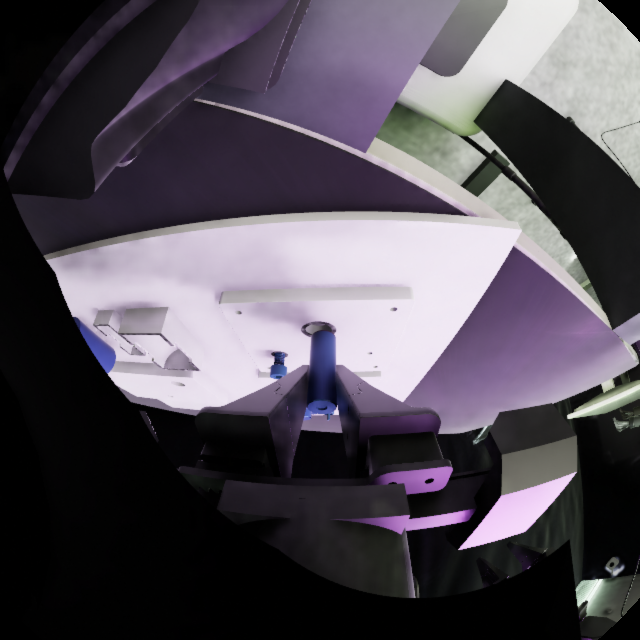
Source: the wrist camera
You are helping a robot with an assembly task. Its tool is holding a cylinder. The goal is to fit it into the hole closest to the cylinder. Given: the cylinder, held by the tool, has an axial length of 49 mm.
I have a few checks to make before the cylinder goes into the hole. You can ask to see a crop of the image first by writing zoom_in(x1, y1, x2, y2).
zoom_in(270, 310, 390, 430)
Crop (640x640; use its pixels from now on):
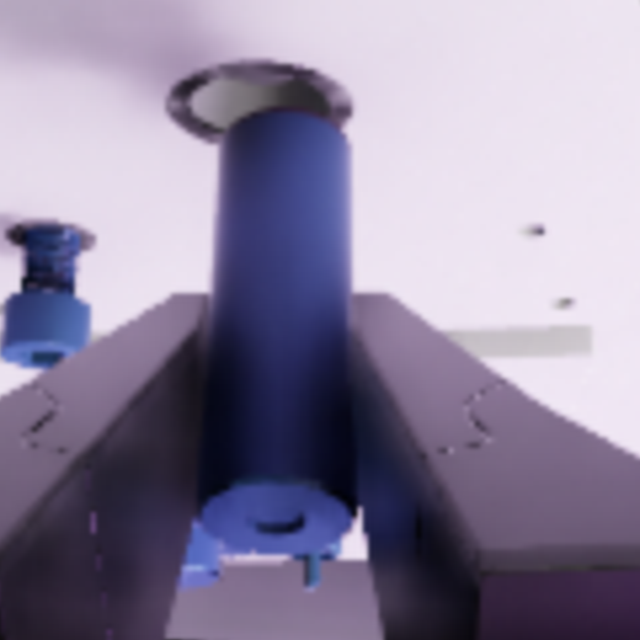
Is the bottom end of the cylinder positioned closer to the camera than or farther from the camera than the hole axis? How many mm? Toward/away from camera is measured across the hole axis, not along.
0 mm
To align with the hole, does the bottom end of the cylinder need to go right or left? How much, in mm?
Left, 3 mm
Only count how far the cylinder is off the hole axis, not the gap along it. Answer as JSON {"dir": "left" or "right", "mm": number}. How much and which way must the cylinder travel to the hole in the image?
{"dir": "left", "mm": 3}
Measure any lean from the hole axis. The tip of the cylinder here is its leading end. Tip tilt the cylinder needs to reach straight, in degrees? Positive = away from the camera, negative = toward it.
-16°
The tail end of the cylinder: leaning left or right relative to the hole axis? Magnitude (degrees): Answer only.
Left, 1°
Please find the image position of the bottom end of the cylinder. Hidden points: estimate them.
(285,150)
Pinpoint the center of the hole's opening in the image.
(259,108)
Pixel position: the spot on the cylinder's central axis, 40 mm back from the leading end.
(277,442)
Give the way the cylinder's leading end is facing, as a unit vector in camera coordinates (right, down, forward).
[0.03, -0.69, 0.72]
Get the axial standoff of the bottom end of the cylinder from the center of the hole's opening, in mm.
6 mm
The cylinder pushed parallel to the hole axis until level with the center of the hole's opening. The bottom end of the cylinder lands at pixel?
(285,106)
